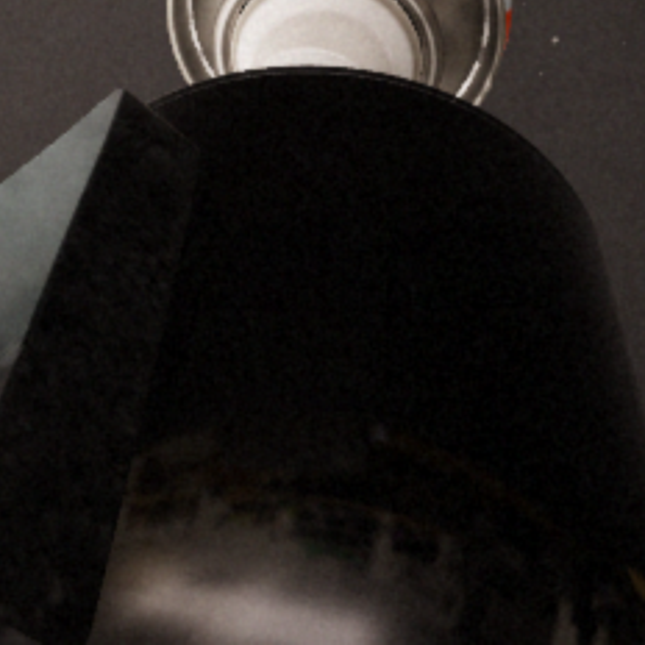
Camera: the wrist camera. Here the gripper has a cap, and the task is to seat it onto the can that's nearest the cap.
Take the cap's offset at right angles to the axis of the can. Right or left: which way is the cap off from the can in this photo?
It's off to the right.
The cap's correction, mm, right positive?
-6 mm
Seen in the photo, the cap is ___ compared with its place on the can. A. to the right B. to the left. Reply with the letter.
A
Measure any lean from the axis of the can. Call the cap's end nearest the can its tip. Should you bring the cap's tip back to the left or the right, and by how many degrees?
The right, 3°
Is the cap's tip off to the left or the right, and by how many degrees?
The left, 3°
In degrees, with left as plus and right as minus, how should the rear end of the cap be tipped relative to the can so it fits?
+3°
